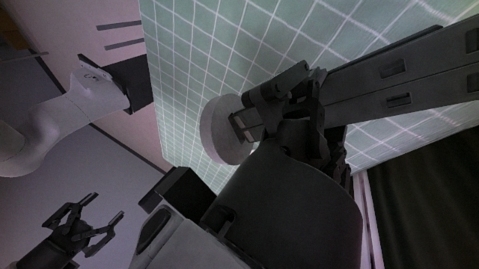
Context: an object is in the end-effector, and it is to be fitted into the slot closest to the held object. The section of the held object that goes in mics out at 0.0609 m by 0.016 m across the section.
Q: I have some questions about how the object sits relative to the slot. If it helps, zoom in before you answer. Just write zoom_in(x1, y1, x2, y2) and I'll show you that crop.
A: zoom_in(200, 0, 430, 230)
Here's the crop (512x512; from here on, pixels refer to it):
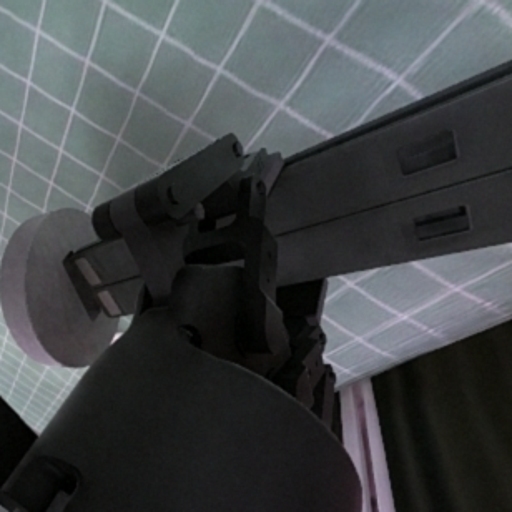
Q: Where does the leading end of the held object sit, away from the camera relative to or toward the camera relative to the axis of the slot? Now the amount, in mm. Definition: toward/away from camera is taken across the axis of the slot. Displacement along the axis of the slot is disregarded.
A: Unclear from this view: probably between 2.0 mm toward and 8.0 mm away. I'd look again from closer, or from another side.
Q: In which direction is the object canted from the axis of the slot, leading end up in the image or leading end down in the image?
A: down
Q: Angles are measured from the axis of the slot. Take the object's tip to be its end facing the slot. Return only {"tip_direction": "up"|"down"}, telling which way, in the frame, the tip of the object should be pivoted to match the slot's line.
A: {"tip_direction": "up"}
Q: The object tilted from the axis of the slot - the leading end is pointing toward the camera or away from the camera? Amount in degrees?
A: away, 9°
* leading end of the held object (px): (92, 285)
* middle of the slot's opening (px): (82, 287)
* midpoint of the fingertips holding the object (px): (281, 227)
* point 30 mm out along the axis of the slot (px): (114, 285)
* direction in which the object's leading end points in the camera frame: [-0.69, 0.18, 0.70]
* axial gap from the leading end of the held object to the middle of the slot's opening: 10.5 mm
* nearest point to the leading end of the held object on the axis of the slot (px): (93, 287)
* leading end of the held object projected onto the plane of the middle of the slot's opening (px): (82, 286)
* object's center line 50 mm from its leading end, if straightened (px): (150, 280)
